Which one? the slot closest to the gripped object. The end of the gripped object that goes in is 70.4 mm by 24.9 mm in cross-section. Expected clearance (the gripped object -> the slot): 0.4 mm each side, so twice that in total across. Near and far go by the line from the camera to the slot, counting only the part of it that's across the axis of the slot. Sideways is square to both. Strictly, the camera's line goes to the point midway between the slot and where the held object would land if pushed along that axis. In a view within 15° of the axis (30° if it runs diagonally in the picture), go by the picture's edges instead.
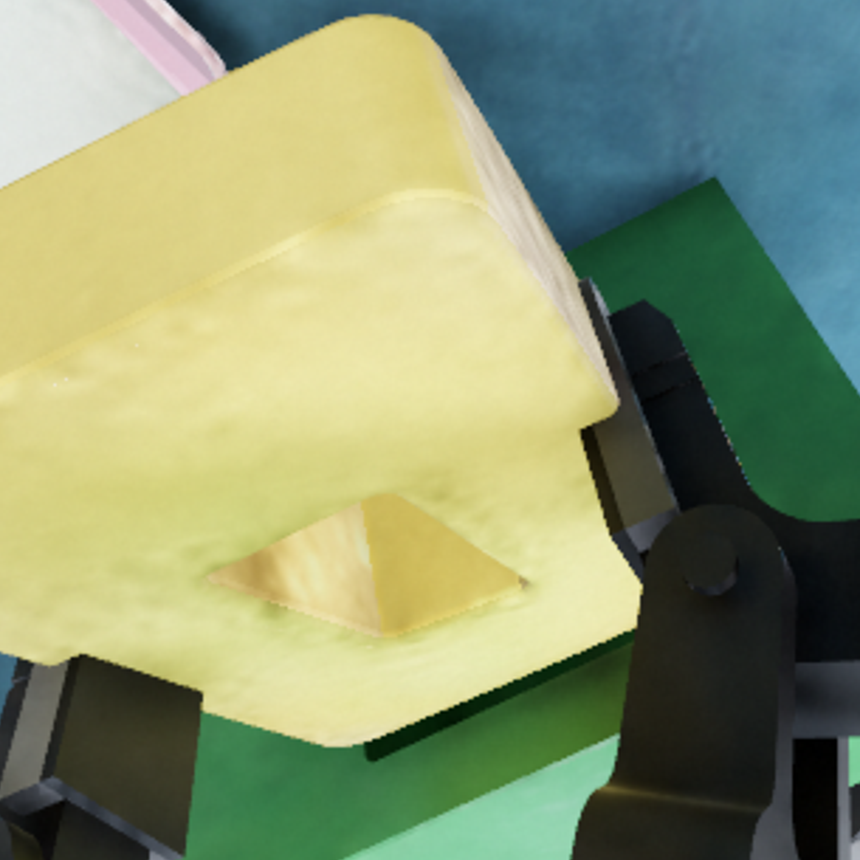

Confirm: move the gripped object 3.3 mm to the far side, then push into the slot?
No. Tilt the gripped object's rear end 4° toward the top of the picture and 10° to the far side, pivoting on its leading end. Then make that move, and push it straight in.
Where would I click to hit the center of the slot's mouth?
(535, 605)
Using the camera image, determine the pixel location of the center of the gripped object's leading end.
(521, 592)
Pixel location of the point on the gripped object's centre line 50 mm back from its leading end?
(381, 494)
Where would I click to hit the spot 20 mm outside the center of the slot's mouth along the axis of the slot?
(483, 554)
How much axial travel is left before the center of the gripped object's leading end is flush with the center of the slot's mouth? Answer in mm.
10.1 mm
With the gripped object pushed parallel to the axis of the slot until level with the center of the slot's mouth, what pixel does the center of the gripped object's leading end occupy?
(546, 617)
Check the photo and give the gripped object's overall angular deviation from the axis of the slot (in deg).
11°
